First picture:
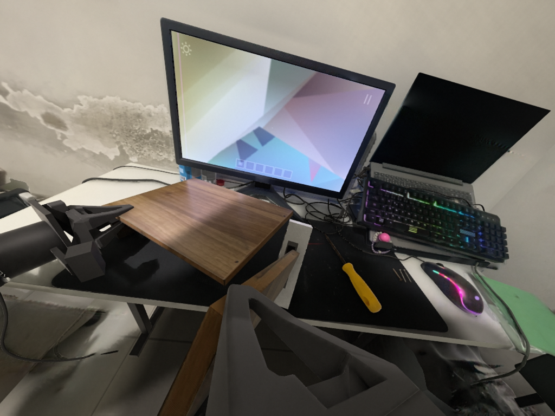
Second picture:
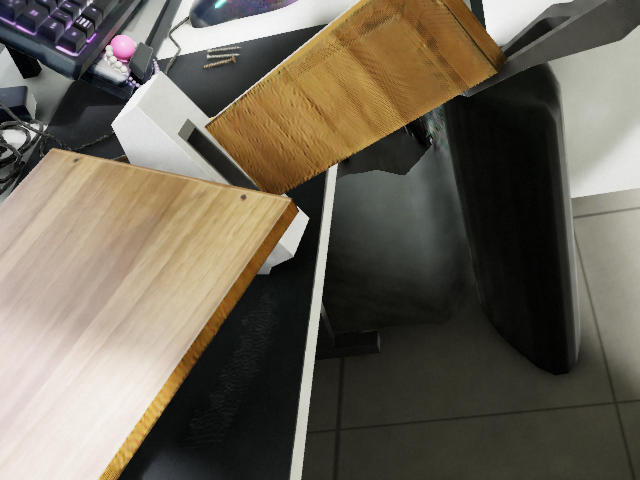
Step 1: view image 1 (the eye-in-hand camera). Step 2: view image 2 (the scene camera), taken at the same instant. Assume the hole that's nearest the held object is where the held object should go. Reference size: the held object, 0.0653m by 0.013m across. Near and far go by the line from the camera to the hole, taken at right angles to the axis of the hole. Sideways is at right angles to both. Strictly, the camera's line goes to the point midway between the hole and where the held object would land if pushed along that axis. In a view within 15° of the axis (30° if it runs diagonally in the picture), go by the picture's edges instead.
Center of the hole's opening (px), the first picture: (286, 264)
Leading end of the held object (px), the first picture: (287, 269)
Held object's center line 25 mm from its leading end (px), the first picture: (283, 273)
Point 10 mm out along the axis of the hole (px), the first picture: (286, 267)
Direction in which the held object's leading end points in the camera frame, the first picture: [0.27, 0.10, 0.96]
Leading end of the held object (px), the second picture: (243, 158)
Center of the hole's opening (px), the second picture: (226, 168)
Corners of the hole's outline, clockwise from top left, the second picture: (195, 127), (263, 194), (257, 208), (186, 140)
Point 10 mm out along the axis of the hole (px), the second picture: (236, 162)
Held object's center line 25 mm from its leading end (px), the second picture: (262, 146)
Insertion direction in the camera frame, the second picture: [-0.71, 0.33, 0.62]
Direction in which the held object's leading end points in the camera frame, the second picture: [-0.56, 0.25, 0.79]
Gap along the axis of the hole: 1.5 cm
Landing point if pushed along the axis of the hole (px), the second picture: (228, 167)
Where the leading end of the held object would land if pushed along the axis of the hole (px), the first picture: (287, 265)
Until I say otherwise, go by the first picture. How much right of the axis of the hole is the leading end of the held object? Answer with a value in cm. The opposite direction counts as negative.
0.2
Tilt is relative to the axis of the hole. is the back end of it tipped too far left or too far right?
left
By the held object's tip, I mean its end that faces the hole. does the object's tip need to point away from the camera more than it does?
no
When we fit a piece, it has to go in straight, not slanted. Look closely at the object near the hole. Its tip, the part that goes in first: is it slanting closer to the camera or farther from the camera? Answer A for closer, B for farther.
B
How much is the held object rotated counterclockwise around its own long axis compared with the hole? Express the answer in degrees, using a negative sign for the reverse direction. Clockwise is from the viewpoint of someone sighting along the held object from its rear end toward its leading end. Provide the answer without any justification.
-9
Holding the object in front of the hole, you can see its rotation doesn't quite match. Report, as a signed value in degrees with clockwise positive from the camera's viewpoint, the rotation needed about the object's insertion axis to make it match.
-9 degrees
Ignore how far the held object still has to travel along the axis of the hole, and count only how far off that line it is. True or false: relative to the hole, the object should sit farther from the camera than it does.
False
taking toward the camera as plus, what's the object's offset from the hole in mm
-1 mm
